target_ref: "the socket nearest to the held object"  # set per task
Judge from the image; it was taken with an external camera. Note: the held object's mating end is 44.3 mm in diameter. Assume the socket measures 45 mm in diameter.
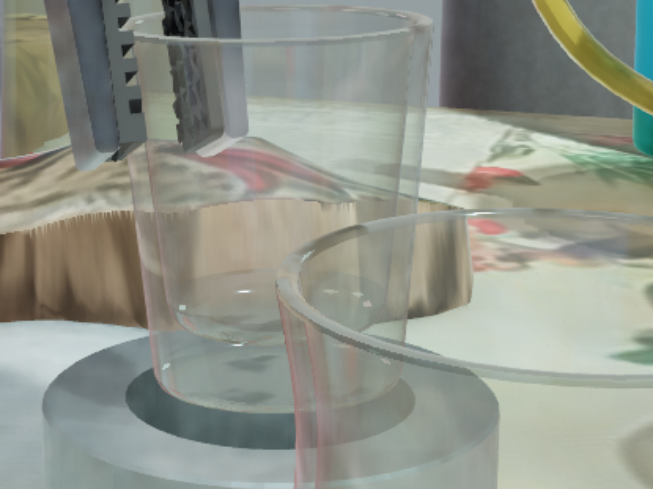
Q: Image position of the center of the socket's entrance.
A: (269,394)
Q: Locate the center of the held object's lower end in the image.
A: (278,379)
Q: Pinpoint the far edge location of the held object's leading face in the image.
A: (278,344)
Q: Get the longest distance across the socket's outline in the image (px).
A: 289 px
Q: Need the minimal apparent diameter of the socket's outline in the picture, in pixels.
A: 102 px
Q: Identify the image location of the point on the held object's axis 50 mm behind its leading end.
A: (272,58)
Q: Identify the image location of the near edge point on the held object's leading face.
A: (277,417)
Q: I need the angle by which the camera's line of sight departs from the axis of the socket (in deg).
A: 70°
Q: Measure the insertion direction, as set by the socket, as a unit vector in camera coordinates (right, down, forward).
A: [0.00, 0.98, 0.20]
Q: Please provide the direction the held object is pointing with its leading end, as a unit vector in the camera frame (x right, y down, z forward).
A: [0.02, 0.99, 0.15]
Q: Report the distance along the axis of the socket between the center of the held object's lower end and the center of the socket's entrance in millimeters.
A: 3 mm
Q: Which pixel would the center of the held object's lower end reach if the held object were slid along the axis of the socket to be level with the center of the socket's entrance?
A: (277,398)
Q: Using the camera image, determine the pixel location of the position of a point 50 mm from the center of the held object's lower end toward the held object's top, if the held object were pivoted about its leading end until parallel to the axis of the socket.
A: (281,61)
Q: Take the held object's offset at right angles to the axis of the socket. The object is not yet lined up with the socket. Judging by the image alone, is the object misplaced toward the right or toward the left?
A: Toward the right
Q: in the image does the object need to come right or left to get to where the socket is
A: left
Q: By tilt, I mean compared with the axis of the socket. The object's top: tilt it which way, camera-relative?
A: Toward the camera.
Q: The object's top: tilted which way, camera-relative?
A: Away from the camera.
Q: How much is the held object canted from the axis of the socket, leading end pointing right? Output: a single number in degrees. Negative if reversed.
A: 1
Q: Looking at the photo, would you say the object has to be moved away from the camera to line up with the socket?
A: Yes
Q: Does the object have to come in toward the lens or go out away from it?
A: out
